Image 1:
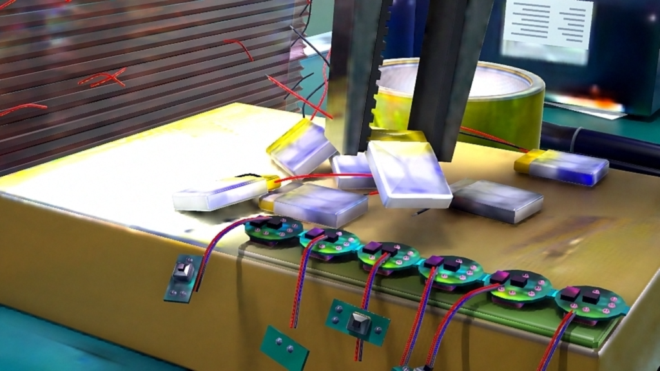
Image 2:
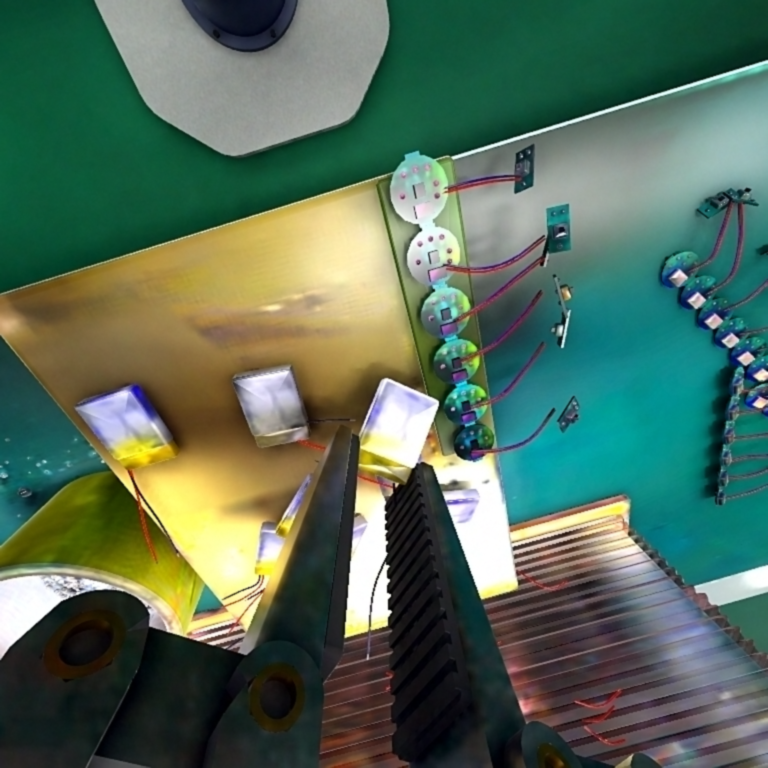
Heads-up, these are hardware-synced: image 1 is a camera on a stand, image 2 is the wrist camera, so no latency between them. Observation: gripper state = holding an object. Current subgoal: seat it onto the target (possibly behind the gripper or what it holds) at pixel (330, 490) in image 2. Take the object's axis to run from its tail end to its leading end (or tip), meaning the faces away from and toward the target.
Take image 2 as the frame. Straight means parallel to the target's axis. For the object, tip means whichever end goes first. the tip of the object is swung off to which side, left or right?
left

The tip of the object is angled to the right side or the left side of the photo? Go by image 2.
It is angled to the left side.

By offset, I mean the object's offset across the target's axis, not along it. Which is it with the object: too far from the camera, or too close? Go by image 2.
Too close to the camera, 16 mm.

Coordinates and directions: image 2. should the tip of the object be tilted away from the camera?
no

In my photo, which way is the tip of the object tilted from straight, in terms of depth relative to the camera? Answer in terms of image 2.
Away from the camera

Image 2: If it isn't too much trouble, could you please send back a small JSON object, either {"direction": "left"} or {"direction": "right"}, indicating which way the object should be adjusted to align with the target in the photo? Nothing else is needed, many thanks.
{"direction": "left"}
